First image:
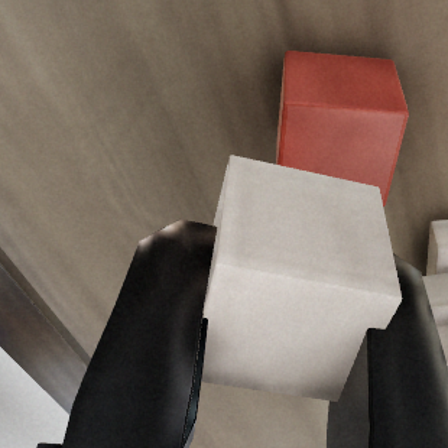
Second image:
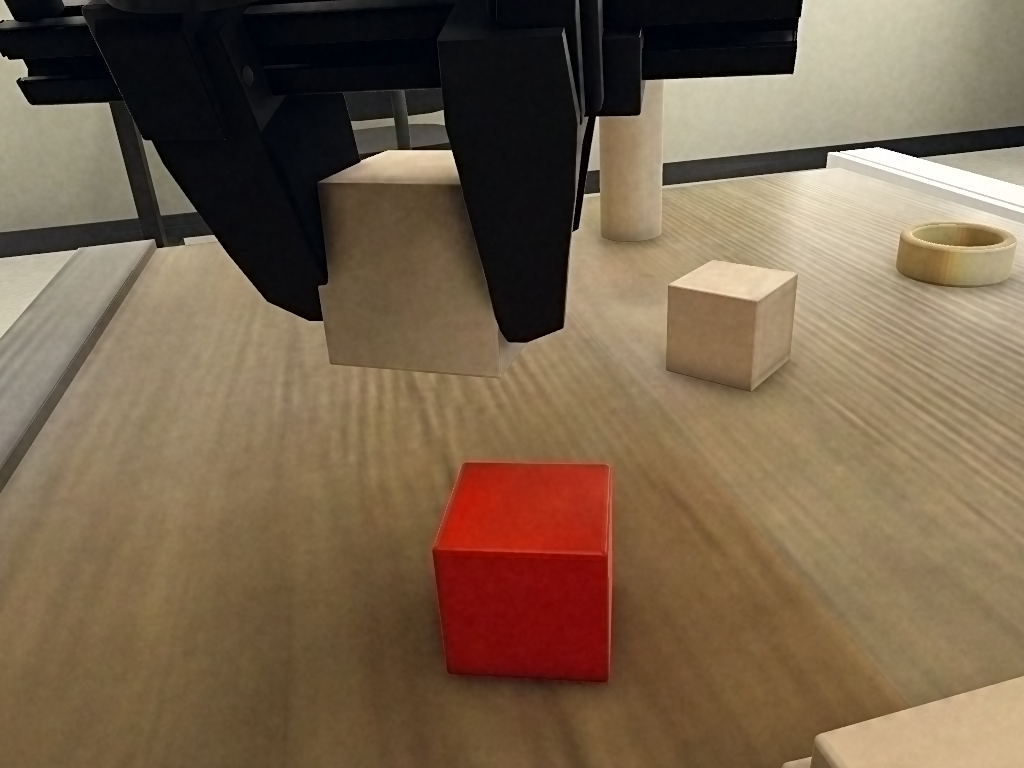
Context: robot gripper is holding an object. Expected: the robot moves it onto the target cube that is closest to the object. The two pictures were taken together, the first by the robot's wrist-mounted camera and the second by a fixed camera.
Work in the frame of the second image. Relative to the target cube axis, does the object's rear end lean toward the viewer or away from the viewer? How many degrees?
Away, 0.9 degrees

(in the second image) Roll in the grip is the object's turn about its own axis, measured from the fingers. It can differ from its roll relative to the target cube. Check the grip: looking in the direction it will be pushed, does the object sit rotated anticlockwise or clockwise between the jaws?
It sits rotated clockwise between the jaws.

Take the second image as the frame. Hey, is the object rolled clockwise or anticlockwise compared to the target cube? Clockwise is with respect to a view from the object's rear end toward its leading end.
Clockwise

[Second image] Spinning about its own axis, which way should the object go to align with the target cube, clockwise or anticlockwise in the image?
It should go anticlockwise.

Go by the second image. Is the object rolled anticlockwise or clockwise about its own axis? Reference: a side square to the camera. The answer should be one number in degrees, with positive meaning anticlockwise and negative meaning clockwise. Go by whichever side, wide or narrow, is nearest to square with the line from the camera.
-23.3

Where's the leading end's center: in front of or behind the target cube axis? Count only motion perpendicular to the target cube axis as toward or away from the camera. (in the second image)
Behind

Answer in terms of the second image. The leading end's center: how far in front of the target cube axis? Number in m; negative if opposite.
-0.0057
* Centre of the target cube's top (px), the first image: (338, 159)
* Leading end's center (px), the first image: (286, 227)
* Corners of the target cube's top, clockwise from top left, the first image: (282, 102), (410, 112), (386, 209), (273, 201)
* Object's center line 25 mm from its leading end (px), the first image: (287, 325)
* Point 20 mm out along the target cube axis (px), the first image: (343, 212)
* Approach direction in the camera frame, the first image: [0.00, -0.66, 0.75]
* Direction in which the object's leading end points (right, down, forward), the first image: [-0.01, -0.64, 0.77]
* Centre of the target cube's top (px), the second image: (527, 502)
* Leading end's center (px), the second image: (446, 338)
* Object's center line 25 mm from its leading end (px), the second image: (433, 188)
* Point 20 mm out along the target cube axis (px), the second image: (521, 401)
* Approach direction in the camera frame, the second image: [0.06, 0.90, 0.43]
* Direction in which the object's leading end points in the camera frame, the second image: [0.05, 0.91, 0.41]
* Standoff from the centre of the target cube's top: 0.0300 m
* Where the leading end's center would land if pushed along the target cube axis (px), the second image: (461, 490)
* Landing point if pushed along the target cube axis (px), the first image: (288, 143)

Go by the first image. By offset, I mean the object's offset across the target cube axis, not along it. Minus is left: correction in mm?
11.9 mm
